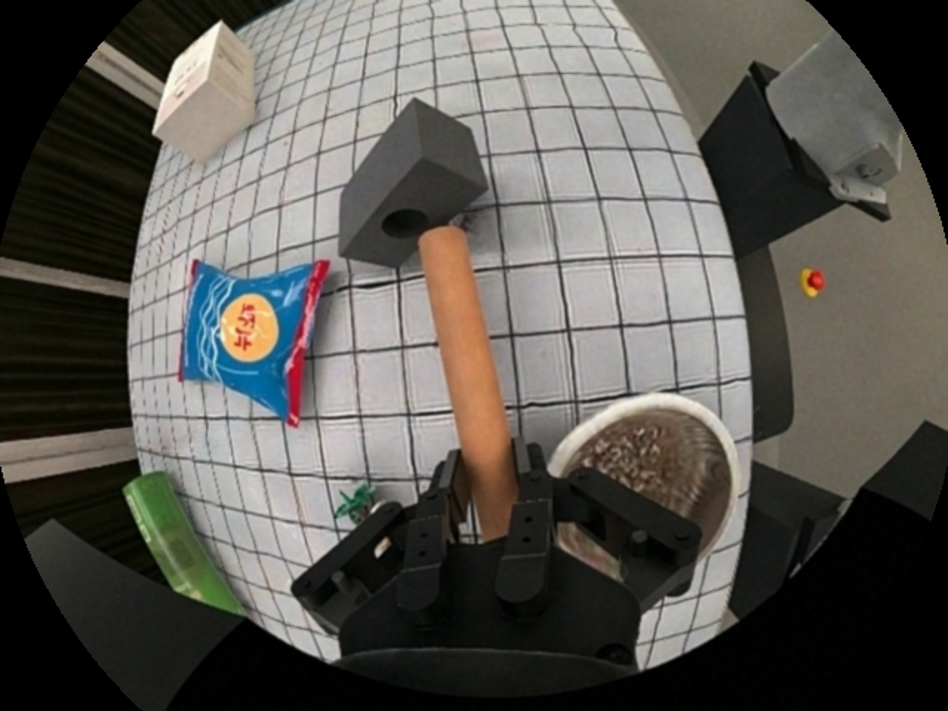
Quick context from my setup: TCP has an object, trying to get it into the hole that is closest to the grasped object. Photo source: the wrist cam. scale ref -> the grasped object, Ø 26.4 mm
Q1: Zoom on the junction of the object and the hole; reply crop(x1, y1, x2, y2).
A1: crop(280, 160, 520, 400)
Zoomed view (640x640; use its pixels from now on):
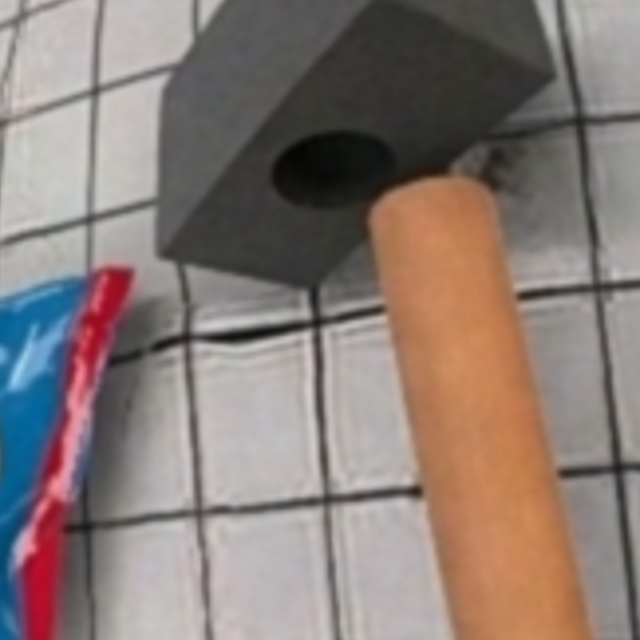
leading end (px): (429, 206)
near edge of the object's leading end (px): (429, 176)
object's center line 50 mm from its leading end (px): (478, 431)
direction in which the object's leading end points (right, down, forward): [-0.22, -0.97, 0.10]
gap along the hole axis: 10 mm
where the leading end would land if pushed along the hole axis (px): (423, 170)
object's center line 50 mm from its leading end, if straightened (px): (466, 422)
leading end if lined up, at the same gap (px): (338, 209)
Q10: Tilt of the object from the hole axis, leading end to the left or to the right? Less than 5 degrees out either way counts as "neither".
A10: neither
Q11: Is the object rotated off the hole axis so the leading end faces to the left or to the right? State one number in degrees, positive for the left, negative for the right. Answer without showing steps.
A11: 3
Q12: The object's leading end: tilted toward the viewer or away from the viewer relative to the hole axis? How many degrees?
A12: toward, 8 degrees
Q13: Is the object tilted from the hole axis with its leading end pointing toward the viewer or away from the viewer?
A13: toward
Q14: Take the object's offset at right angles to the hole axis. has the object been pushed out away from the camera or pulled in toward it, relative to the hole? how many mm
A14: pushed out away from the camera, 4 mm
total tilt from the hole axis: 9 degrees
